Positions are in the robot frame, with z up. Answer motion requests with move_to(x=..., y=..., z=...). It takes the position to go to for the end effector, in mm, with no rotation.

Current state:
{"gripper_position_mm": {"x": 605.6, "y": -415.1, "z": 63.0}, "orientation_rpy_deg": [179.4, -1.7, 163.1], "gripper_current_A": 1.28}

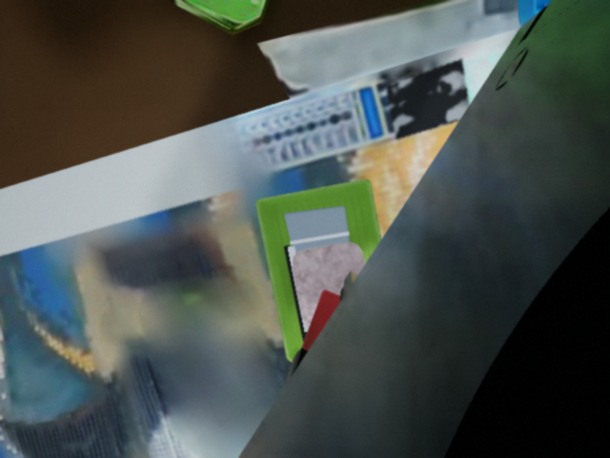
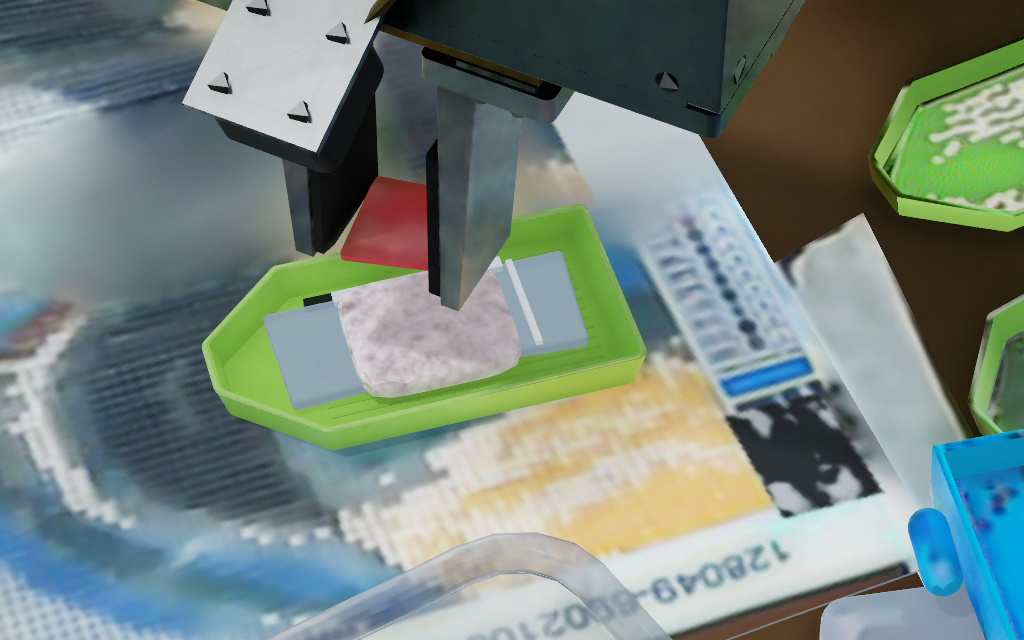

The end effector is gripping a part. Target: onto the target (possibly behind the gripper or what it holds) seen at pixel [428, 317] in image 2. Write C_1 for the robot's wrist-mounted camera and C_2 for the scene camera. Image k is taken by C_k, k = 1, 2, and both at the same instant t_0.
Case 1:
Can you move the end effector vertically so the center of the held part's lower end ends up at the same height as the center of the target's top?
move_to(x=605.6, y=-415.1, z=28.2)
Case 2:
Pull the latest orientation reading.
[179.4, -1.7, 163.1]
